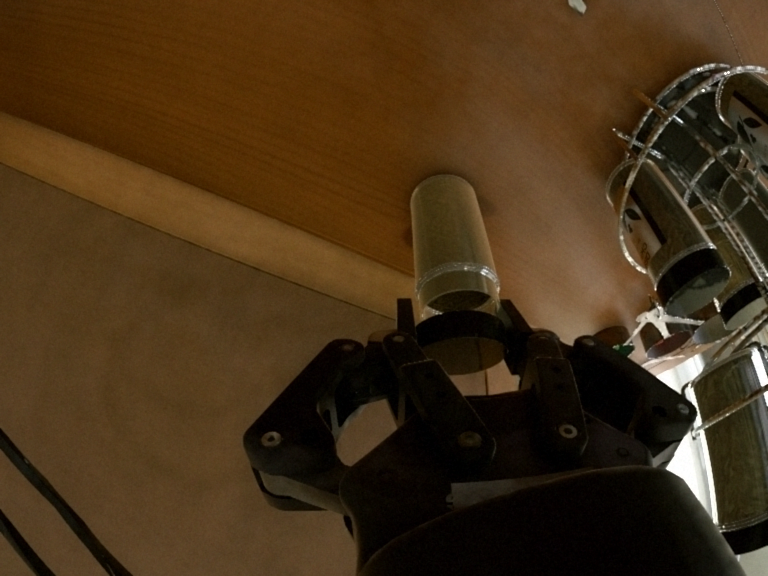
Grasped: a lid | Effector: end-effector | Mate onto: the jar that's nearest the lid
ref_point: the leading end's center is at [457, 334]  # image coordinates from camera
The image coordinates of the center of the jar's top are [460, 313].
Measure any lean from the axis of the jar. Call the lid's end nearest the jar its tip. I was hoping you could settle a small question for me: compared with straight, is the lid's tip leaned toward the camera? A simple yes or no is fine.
Yes
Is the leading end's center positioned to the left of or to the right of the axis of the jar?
Left
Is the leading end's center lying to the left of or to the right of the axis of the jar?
Left
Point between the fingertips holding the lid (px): [453, 317]
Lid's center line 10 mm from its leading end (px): [459, 354]
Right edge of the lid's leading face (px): [504, 329]
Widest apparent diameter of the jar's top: 81 px
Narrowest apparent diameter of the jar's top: 44 px
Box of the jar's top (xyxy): [419, 288, 500, 334]
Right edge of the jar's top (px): [501, 307]
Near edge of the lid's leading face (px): [454, 310]
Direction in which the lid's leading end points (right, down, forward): [0.02, -0.81, 0.58]
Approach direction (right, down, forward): [0.02, -0.79, 0.61]
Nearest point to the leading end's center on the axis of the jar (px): [463, 333]
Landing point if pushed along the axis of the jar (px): [455, 314]
